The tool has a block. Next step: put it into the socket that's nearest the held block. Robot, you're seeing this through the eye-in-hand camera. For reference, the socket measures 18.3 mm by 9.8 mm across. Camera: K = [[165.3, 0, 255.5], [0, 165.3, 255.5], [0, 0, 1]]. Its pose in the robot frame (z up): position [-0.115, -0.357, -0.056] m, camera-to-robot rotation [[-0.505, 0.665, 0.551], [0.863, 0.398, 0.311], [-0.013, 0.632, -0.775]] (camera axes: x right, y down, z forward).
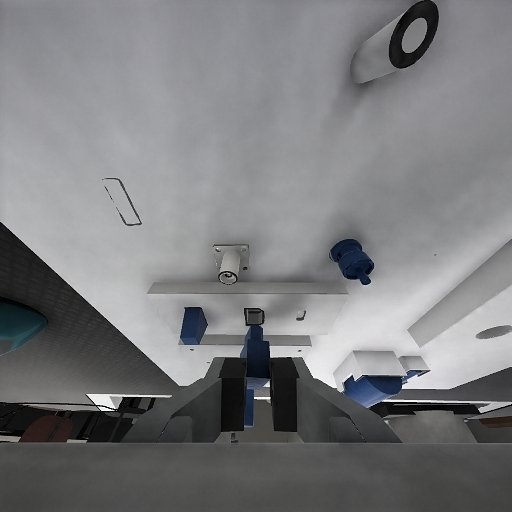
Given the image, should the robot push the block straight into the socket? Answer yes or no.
No. Twist the block 15 deg anticlockwise, as seen from its tail end. Then slide it straight in.

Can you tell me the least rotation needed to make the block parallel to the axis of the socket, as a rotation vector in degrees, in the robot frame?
[1, 0, 0]

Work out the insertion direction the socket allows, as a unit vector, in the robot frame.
[0.00, 0.00, -1.00]

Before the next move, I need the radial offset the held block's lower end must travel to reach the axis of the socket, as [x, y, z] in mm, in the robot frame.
[0.1, 0.4, 0.0]

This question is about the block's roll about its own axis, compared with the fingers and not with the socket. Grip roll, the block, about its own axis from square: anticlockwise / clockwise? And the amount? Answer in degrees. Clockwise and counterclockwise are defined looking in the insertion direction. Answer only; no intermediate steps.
Clockwise, 14 deg
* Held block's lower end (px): [253, 332]
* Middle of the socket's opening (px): [254, 317]
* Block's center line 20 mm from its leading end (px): [253, 372]
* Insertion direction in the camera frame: [0.01, -0.63, 0.77]
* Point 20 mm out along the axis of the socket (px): [253, 351]
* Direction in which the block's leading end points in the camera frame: [0.00, -0.64, 0.77]

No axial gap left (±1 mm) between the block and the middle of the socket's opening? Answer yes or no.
No
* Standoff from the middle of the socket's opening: 10 mm
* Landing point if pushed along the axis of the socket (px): [254, 317]
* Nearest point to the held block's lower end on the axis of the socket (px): [254, 332]
